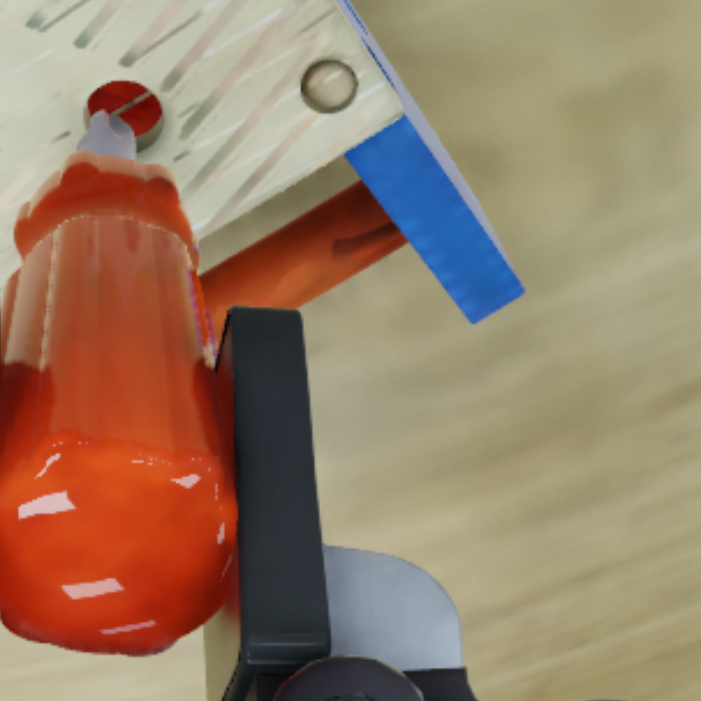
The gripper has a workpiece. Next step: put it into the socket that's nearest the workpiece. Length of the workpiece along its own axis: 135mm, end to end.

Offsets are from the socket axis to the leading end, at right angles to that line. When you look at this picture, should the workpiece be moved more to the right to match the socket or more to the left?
right
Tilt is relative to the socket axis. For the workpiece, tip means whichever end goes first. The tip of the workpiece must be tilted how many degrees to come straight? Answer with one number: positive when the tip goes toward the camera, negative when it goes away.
+5°
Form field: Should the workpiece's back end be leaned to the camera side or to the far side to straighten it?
The back end should be leaned 5° to the far side.
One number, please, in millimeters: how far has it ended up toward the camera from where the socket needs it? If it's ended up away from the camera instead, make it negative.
-0.8 mm
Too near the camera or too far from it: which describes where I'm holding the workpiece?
Too far from it.
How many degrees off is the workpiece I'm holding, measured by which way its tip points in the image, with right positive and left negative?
-3°
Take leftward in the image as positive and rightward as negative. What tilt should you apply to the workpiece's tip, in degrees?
-3°
